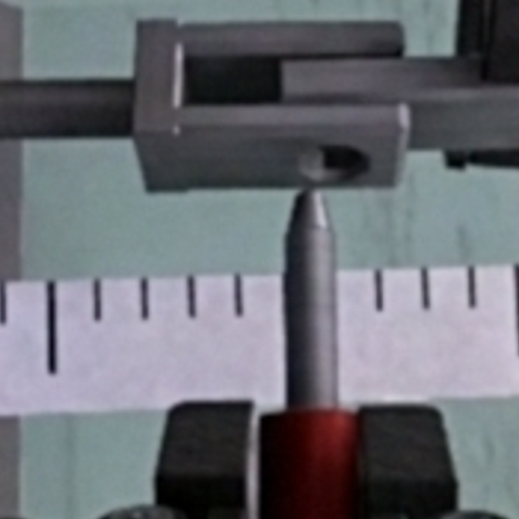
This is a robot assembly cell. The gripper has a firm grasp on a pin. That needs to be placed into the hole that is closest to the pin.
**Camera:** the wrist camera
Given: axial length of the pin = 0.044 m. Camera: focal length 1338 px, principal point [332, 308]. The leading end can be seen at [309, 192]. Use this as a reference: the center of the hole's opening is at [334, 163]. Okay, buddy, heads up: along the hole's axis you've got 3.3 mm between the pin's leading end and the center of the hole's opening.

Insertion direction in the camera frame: [-0.02, -0.91, 0.40]
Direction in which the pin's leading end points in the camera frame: [-0.02, -0.97, 0.24]
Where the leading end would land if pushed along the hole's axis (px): [308, 162]
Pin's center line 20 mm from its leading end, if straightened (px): [311, 388]

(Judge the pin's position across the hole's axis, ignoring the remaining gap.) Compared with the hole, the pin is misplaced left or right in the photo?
Left

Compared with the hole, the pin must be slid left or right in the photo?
Right

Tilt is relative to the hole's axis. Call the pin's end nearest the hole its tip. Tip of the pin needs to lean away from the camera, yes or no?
Yes
